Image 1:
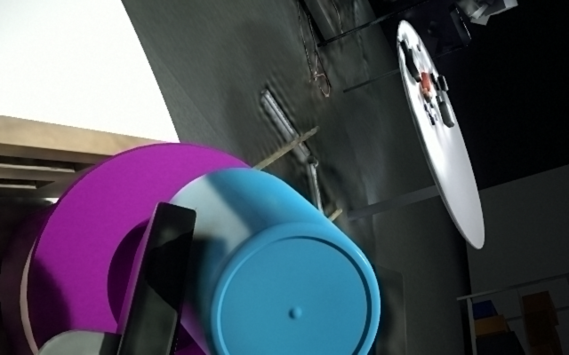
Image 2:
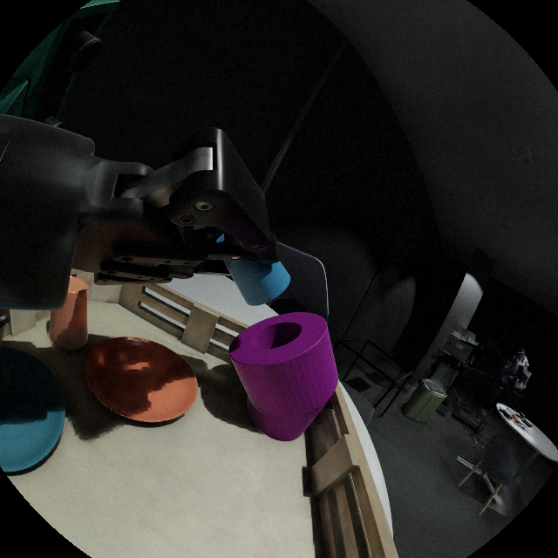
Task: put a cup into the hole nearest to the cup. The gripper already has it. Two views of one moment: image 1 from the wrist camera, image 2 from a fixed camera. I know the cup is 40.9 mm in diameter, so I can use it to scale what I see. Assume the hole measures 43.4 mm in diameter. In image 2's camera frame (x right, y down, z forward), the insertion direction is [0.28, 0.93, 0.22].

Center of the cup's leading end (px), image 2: [267, 288]
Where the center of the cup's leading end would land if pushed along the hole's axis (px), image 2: [281, 331]
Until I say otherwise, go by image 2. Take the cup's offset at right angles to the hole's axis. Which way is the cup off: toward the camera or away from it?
Away from the camera, 4.0 mm.
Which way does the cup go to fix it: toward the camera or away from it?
Toward the camera, 4.0 mm.
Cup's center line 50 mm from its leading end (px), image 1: [290, 308]
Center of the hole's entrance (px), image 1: [183, 283]
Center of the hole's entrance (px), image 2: [276, 334]
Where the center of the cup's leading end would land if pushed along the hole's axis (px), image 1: [192, 264]
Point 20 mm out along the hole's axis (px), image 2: [269, 313]
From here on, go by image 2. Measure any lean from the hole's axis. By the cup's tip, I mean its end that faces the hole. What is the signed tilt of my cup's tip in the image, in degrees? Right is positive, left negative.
14°
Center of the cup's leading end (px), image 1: [236, 251]
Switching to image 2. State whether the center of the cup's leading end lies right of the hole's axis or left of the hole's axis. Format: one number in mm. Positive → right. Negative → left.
4.6
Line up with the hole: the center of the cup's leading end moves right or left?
Left
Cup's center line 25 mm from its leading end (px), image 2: [251, 263]
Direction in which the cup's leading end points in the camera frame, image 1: [-0.25, -0.08, 0.96]
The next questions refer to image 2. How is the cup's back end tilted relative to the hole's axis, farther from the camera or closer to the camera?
Closer
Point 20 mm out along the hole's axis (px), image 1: [202, 278]
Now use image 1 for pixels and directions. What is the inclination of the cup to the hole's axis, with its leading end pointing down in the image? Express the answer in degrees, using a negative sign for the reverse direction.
-14
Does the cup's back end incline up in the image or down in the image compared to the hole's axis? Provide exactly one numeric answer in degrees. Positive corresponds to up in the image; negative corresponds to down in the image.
-14
